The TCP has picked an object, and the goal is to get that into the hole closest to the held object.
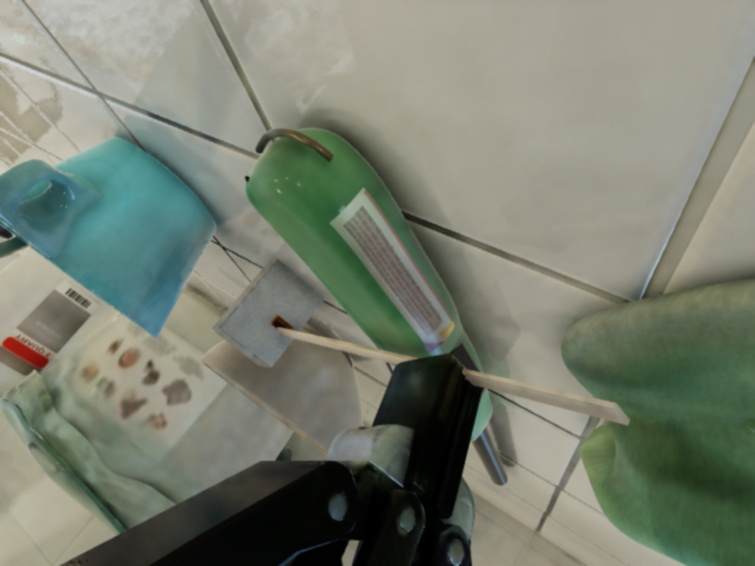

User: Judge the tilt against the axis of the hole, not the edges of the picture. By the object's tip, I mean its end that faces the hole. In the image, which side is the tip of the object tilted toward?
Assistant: Left
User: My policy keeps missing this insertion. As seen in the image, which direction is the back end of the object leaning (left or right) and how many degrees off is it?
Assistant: Right, 8 degrees
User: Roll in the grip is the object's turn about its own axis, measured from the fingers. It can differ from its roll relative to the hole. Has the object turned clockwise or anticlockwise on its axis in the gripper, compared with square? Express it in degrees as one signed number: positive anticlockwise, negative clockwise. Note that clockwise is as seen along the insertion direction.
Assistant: -1
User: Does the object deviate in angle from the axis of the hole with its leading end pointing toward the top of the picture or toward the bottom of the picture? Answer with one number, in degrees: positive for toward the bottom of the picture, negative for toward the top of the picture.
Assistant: -6
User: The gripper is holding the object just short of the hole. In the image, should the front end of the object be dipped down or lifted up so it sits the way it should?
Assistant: down
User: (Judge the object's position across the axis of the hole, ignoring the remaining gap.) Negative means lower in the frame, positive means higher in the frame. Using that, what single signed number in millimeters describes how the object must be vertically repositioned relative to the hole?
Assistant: +2.9 mm
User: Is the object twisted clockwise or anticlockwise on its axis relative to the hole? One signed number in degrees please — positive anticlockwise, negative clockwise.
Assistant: 0
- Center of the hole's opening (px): (282,325)
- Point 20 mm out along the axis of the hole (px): (292,325)
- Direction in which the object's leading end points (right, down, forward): [-0.53, -0.01, 0.85]
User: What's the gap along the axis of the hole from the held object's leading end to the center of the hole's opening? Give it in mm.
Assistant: Unclear from nearly end-on: probably 0 to 24 mm. A side view would settle it.
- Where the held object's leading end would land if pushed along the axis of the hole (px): (281,331)
